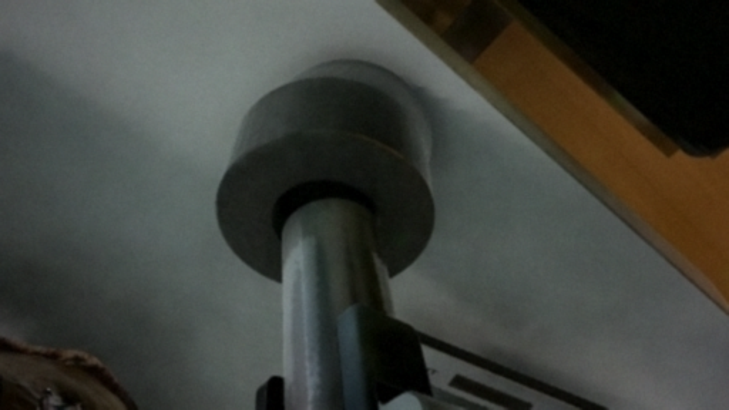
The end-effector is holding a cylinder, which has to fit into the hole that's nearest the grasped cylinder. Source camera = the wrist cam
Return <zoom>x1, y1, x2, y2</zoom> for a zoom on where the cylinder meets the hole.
<zoom>220, 120, 430, 330</zoom>
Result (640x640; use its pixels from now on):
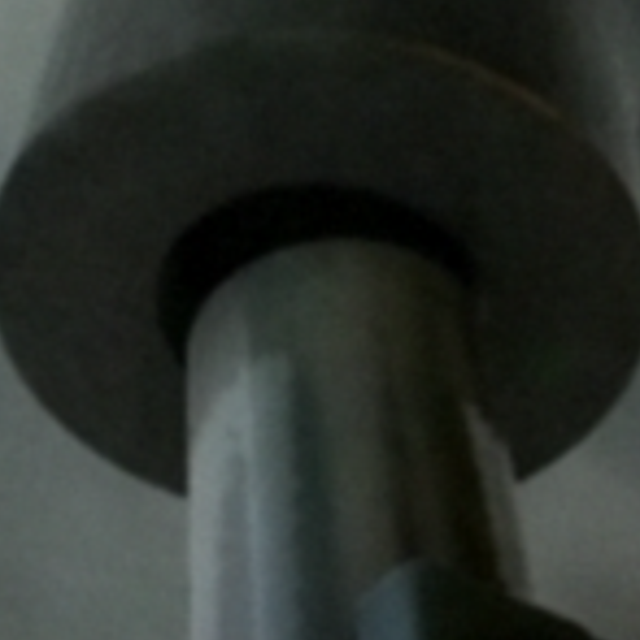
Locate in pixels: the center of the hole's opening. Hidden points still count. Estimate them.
(321, 312)
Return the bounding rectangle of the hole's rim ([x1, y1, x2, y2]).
[154, 184, 485, 425]
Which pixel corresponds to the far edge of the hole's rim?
(312, 425)
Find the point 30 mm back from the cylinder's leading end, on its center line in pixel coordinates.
(360, 563)
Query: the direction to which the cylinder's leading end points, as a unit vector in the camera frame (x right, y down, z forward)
[-0.12, -0.66, 0.74]
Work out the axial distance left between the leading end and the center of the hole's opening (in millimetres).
3.9 mm
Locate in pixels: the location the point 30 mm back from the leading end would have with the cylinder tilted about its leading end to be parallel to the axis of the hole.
(321, 562)
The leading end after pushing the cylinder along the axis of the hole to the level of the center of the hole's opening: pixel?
(338, 322)
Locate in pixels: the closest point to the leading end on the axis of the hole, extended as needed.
(318, 336)
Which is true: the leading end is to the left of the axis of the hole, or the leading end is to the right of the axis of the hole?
right
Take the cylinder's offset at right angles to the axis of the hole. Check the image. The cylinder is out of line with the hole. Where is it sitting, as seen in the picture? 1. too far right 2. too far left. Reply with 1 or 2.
1
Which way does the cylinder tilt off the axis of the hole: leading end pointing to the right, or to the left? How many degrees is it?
left, 7 degrees
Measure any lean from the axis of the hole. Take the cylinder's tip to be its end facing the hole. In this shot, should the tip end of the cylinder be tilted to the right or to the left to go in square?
It should be tilted to the right.
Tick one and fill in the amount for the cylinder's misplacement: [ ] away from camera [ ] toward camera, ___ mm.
Away from camera, 1.3 mm
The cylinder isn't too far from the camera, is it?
Yes, it is.
